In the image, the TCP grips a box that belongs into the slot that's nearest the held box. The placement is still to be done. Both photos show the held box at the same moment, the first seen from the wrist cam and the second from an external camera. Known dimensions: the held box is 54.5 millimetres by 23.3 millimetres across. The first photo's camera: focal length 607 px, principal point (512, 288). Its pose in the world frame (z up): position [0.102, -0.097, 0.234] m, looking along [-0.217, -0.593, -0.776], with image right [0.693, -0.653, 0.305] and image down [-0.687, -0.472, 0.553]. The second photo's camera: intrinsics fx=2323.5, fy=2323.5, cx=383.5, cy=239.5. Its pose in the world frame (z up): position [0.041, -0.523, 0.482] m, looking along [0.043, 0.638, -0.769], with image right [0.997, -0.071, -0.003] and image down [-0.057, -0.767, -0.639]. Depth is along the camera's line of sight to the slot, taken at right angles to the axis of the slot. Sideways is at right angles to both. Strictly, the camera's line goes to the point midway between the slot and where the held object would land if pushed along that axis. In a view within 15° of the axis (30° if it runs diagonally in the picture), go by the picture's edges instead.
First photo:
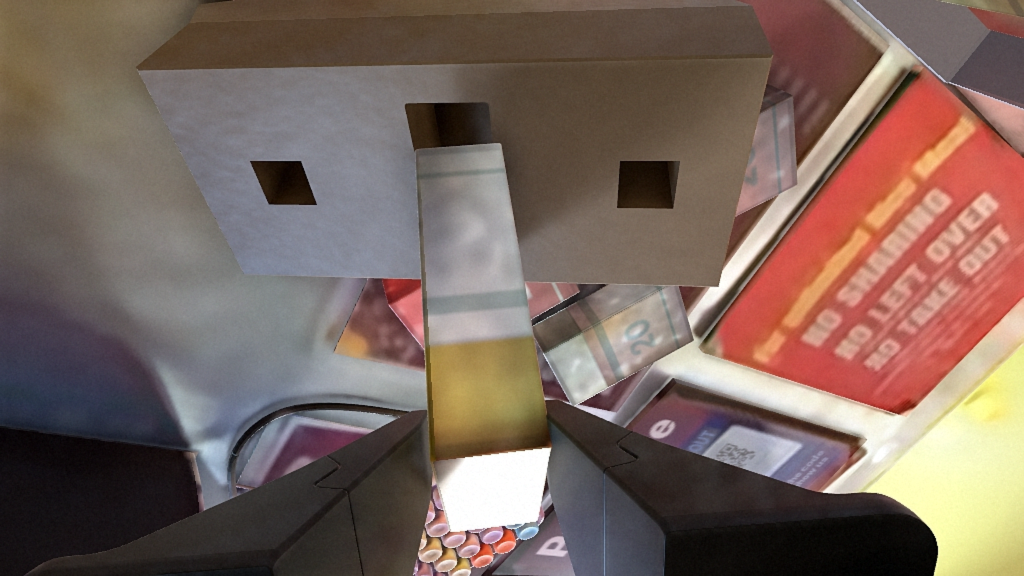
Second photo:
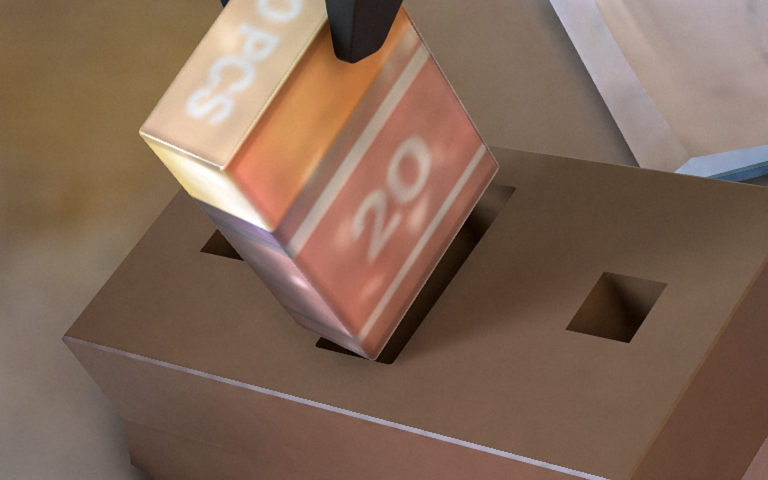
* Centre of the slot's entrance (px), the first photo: (458, 184)
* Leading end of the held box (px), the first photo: (463, 214)
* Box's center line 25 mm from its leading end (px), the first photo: (470, 280)
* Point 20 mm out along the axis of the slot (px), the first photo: (447, 224)
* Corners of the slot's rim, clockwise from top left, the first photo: (403, 103), (488, 102), (504, 251), (435, 250)
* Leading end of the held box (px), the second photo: (398, 245)
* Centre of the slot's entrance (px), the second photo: (416, 266)
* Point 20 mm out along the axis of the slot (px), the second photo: (380, 207)
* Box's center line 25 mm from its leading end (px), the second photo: (360, 190)
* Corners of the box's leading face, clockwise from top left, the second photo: (421, 133), (501, 166), (375, 362), (295, 324)
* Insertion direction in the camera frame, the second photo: [0.42, 0.67, 0.61]
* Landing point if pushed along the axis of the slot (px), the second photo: (418, 277)
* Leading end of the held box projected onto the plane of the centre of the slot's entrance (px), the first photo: (468, 192)
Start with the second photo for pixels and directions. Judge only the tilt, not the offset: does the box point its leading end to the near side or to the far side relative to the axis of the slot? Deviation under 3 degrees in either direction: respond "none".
Far side
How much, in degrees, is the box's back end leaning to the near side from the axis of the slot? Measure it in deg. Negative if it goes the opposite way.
+17
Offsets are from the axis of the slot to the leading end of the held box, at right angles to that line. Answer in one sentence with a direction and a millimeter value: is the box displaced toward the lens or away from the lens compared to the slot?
It is displaced 4.1 mm toward the lens.
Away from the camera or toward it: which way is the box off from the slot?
toward
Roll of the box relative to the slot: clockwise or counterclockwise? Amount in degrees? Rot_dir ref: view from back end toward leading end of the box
5 degrees clockwise
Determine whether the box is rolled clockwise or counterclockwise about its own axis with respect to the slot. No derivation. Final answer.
Clockwise
